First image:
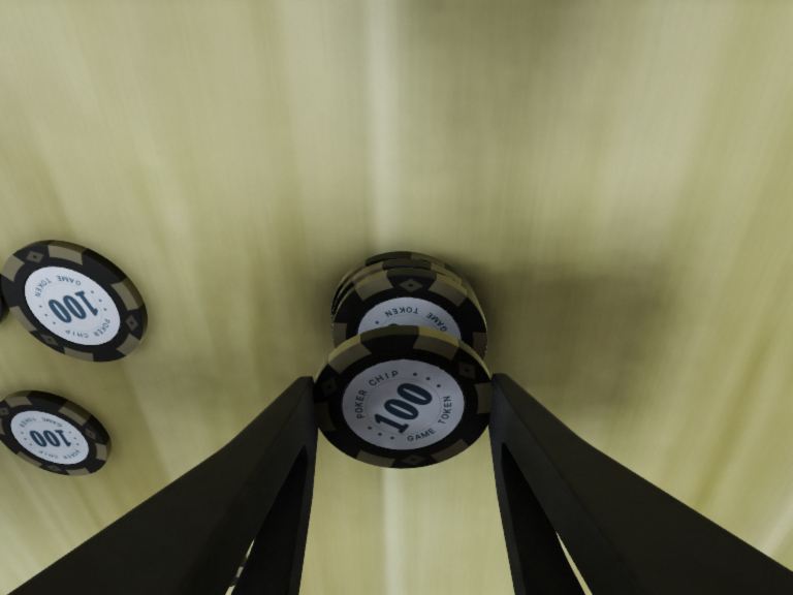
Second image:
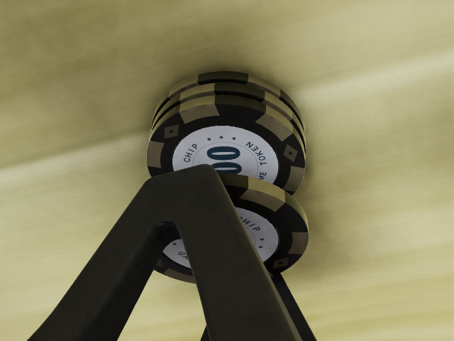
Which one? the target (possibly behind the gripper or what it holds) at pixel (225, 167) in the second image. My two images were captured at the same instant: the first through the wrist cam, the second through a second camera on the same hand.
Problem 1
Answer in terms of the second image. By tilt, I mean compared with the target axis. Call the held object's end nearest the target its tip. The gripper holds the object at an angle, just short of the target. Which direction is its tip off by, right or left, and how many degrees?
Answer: Left, 3 degrees
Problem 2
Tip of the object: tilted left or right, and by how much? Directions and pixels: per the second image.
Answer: Left by 3°
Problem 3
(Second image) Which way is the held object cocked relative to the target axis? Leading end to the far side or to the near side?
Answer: Near side
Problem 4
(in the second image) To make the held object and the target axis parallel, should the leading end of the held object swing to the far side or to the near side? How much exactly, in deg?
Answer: Far side, 5 deg
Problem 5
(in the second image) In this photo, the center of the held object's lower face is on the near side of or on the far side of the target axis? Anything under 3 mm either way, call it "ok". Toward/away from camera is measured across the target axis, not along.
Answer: ok
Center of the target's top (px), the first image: [408, 341]
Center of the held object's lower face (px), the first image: [402, 397]
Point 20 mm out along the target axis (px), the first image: [402, 395]
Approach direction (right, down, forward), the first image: [0.09, -0.54, 0.84]
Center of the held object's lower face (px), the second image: [218, 229]
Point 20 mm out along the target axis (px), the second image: [219, 228]
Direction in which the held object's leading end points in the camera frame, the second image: [0.01, -0.76, 0.65]
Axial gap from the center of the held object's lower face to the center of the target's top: 20 mm
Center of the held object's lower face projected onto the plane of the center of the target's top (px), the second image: [224, 167]
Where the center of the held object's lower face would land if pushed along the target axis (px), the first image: [409, 342]
